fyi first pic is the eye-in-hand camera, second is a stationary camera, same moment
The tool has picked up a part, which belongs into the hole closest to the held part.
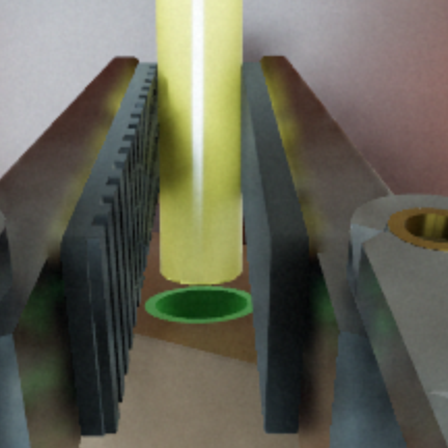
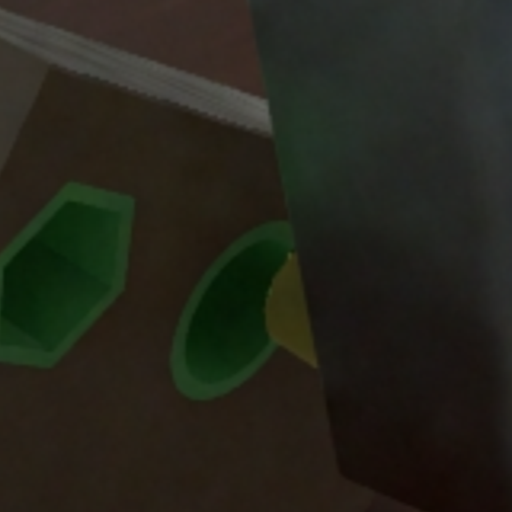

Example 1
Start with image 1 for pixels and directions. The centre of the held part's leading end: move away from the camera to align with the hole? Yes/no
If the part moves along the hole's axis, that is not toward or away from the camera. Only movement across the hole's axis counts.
yes
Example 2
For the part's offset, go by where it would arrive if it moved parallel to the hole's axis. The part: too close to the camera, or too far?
Too close
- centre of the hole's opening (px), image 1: [201, 303]
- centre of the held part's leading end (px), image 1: [201, 282]
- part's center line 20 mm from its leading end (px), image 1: [200, 167]
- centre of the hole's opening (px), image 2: [242, 311]
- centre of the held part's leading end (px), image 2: [298, 273]
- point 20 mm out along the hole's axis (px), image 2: [396, 406]
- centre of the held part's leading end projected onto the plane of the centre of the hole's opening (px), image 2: [246, 243]
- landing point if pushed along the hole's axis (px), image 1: [202, 320]
